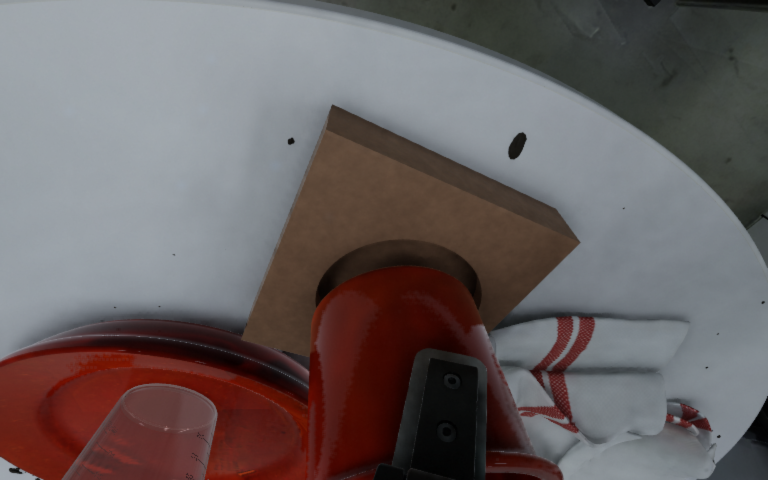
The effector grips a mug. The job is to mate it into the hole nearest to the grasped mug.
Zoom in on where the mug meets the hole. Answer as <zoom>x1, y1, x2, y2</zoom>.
<zoom>240, 110, 550, 420</zoom>
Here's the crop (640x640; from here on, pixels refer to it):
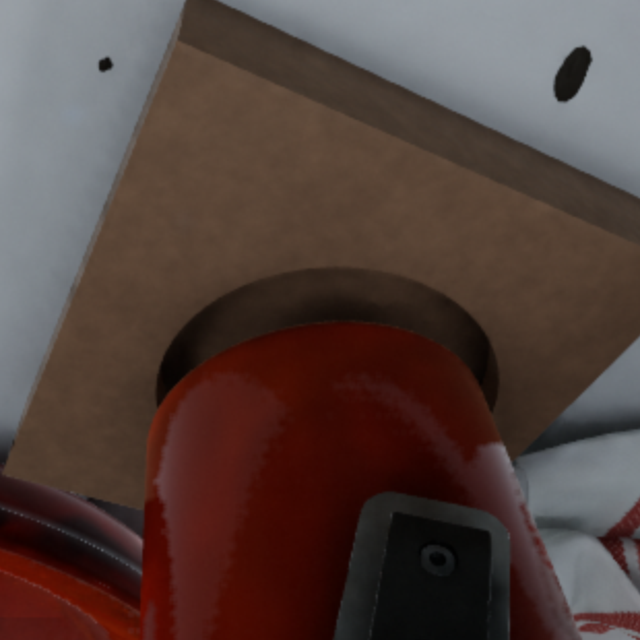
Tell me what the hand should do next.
Swing the mug's tail end 5° to the left and 5° toward the viewer, pivoting on its leading end. Move the mug 3.2 mm to the right and 1.5 mm toward the viewer. Then guide it straight in.
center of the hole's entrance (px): x=327, y=402
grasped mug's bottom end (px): x=316, y=429
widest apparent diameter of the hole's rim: 342 px
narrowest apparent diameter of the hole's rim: 236 px
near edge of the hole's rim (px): x=319, y=267
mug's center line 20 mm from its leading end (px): x=329, y=503
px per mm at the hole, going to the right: 4.1
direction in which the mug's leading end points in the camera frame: [-0.13, -0.66, 0.74]
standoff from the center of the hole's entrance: 7.2 mm
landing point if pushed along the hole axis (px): x=314, y=407
